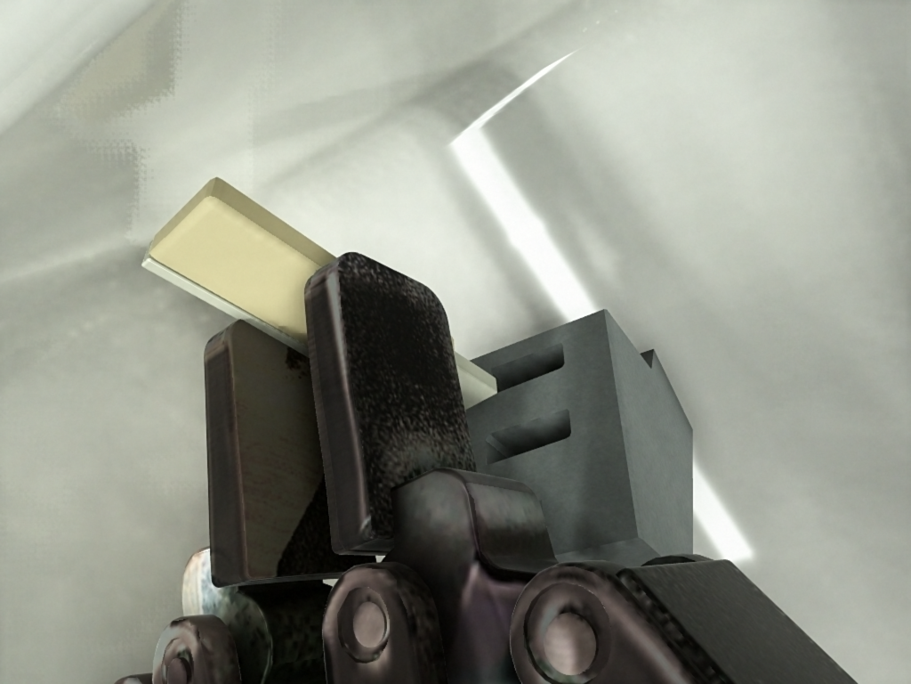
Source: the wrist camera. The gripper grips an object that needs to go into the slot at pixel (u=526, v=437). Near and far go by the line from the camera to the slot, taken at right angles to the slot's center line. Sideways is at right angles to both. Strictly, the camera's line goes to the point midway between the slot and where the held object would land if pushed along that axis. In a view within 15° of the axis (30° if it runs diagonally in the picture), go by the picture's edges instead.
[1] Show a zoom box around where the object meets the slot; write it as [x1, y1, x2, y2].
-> [70, 50, 580, 560]
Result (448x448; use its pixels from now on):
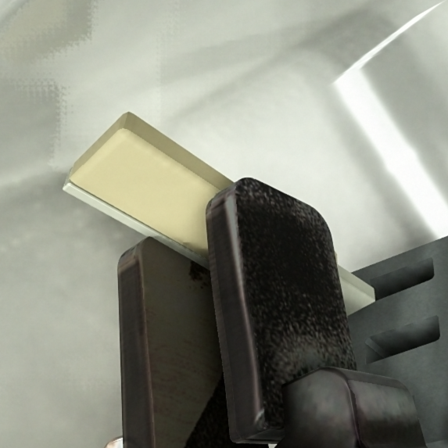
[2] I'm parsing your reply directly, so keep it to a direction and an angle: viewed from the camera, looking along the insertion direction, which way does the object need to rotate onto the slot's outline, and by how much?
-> clockwise 3°
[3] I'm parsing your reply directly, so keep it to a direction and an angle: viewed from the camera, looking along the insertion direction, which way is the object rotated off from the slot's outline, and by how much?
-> counterclockwise 3°
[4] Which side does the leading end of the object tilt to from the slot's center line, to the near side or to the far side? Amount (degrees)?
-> 4° to the near side
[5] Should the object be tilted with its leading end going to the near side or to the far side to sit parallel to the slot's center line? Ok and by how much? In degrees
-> 4° to the far side
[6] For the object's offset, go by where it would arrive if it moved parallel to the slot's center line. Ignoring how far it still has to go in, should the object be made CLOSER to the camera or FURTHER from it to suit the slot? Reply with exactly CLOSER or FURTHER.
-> CLOSER
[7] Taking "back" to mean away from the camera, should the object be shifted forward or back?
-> forward
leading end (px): (352, 307)
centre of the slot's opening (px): (401, 340)
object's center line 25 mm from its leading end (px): (256, 249)
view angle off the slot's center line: 40°
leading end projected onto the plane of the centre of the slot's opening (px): (372, 325)
